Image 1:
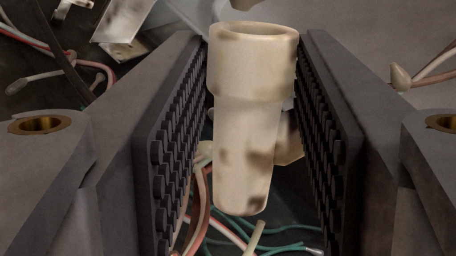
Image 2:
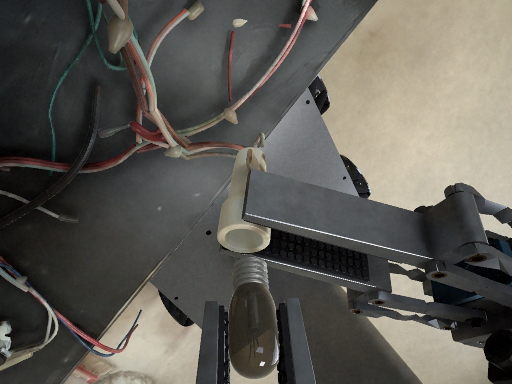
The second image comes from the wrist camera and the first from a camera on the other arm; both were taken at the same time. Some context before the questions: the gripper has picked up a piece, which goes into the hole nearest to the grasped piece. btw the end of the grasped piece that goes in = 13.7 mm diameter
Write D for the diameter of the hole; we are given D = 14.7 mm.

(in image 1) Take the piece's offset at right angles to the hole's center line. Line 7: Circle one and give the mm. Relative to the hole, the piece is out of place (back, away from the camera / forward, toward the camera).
Forward, toward the camera, 4.2 mm
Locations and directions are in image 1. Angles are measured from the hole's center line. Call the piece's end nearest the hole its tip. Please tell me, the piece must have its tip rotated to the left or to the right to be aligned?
To the right.
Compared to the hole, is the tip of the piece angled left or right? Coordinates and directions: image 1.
Left.
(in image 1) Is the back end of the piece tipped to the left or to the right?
right
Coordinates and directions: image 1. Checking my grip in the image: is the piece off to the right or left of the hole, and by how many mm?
Left, 3.7 mm
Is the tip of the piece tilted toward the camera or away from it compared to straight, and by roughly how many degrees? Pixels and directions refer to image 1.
Away from the camera, 3.8°
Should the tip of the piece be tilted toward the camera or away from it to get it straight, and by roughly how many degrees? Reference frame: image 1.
Toward the camera, 3.8°
